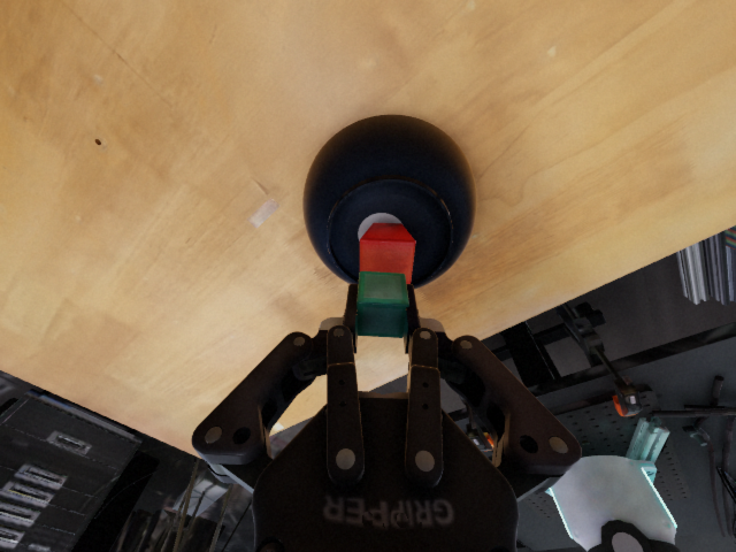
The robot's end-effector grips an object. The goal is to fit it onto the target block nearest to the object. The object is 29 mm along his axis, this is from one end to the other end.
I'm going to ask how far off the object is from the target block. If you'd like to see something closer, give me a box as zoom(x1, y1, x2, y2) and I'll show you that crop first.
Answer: zoom(300, 220, 450, 370)
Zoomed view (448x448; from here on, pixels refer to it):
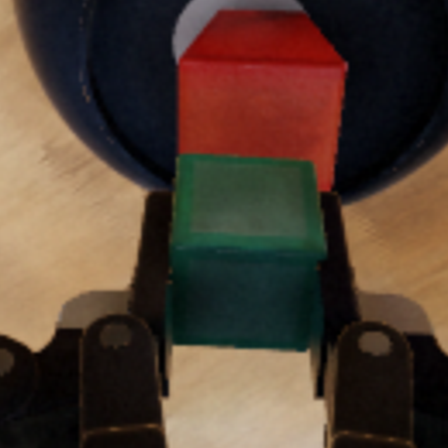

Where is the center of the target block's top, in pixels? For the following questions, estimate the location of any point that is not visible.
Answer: (258, 130)

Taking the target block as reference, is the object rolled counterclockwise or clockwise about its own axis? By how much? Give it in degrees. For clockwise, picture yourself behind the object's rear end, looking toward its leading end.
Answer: clockwise, 2°

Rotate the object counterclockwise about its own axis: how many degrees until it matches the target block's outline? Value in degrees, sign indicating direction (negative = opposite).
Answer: 2

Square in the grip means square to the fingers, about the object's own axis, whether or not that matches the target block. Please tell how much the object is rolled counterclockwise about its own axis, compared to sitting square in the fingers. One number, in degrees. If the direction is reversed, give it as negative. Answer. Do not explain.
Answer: -3

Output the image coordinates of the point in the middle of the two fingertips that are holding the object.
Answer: (241, 226)

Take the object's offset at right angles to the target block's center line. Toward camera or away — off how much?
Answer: 2.7 mm toward the camera.

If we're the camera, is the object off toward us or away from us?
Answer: toward us

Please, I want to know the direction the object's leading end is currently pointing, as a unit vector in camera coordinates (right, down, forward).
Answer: [0.02, -0.59, 0.81]

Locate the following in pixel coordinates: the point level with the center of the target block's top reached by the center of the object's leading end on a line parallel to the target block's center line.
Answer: (243, 121)

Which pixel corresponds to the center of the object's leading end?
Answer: (241, 205)

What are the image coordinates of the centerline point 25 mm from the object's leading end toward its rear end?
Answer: (242, 286)

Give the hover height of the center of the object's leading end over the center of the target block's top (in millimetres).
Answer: 34.1 mm

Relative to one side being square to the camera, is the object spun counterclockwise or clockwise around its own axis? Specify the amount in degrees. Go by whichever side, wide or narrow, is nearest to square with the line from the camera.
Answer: clockwise, 5°
